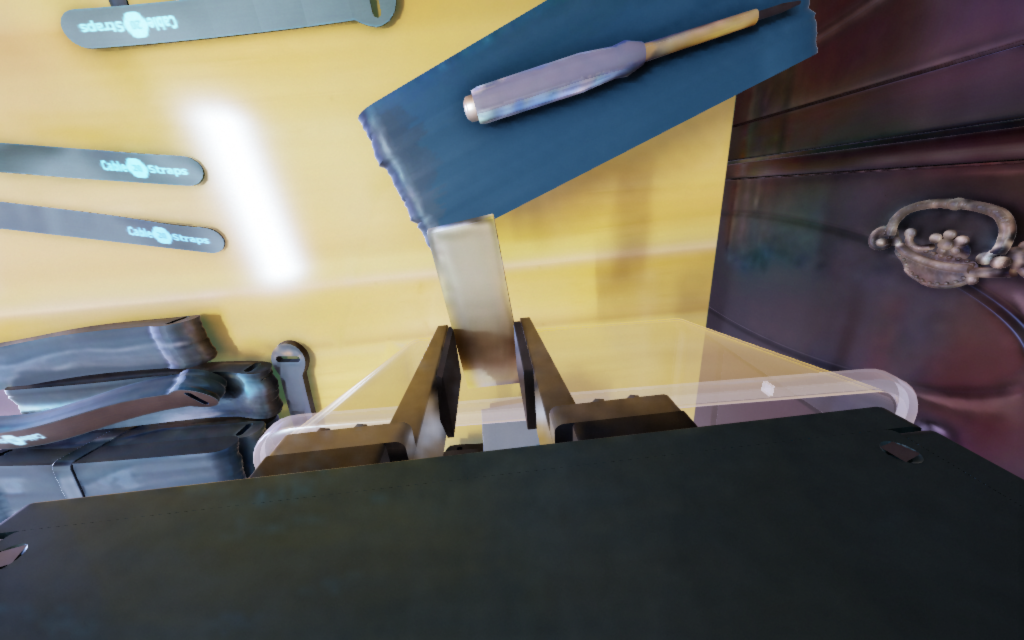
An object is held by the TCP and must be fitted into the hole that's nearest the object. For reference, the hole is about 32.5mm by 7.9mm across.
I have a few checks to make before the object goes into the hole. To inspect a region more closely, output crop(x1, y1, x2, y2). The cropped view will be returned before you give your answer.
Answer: crop(340, 150, 740, 550)
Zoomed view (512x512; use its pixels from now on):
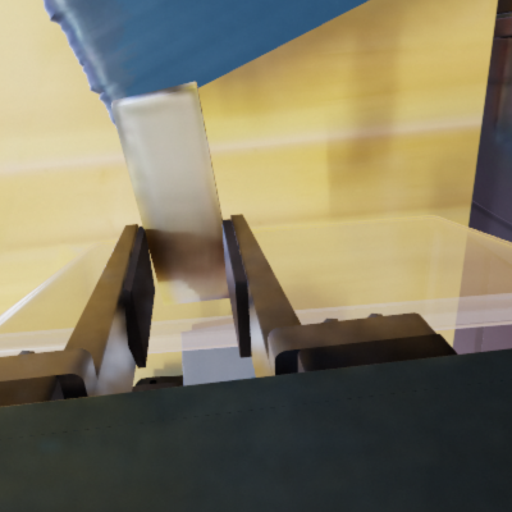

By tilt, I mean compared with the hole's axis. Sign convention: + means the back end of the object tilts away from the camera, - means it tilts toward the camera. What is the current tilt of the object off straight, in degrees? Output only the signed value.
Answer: +4

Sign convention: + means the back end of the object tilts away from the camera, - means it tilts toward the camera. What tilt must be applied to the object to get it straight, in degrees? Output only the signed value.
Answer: -4

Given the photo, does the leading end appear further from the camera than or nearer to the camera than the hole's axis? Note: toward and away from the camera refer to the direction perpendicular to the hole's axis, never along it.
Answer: Nearer
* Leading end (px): (200, 299)
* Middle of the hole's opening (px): (226, 388)
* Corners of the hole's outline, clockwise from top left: (196, 386), (255, 376), (257, 390), (197, 400)
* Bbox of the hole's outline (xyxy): [196, 376, 257, 400]
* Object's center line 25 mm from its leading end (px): (190, 254)
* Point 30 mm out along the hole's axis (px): (217, 364)
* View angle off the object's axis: 38°
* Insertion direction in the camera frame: [0.16, 0.67, 0.72]
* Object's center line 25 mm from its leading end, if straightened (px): (186, 260)
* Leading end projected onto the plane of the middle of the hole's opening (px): (234, 391)
